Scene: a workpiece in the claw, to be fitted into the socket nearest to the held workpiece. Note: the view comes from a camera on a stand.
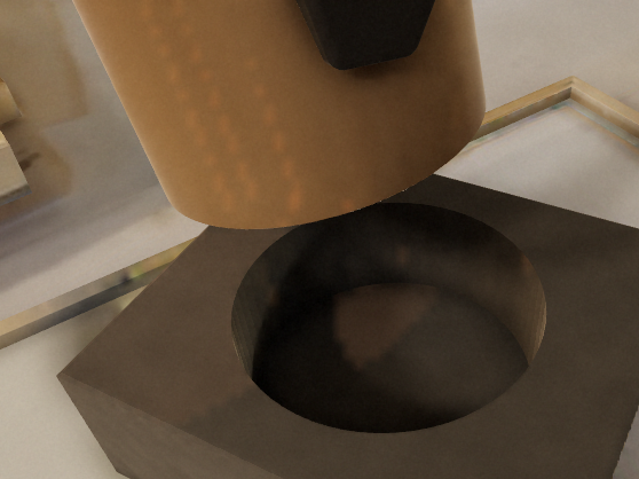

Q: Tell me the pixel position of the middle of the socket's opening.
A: [386, 301]

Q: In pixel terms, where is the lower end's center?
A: [322, 137]

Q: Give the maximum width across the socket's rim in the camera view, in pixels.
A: 315 px

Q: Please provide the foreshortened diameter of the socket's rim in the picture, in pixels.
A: 229 px

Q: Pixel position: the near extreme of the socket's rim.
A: [403, 432]

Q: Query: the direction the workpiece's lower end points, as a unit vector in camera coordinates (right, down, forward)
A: [0.24, 0.74, 0.63]

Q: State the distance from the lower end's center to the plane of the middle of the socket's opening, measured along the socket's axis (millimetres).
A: 30 mm

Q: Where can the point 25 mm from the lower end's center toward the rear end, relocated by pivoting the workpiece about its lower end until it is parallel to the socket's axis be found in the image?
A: [306, 19]

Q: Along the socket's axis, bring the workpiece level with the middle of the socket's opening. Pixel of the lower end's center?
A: [336, 246]

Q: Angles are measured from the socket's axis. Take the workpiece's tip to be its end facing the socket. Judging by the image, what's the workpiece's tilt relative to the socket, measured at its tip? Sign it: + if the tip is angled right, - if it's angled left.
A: 9°

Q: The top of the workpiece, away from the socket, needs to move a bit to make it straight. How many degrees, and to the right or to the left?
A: 9° to the right

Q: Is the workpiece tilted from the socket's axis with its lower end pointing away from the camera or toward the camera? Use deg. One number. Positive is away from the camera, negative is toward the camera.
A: -8

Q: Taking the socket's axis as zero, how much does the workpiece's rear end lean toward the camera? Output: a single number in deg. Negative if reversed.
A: -8

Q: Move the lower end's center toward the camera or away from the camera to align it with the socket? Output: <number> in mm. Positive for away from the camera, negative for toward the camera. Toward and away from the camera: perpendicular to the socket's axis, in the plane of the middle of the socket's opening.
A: -20

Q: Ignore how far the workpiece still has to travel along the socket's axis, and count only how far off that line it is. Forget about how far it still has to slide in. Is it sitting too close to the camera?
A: No

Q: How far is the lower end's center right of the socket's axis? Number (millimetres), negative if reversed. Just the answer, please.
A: -10
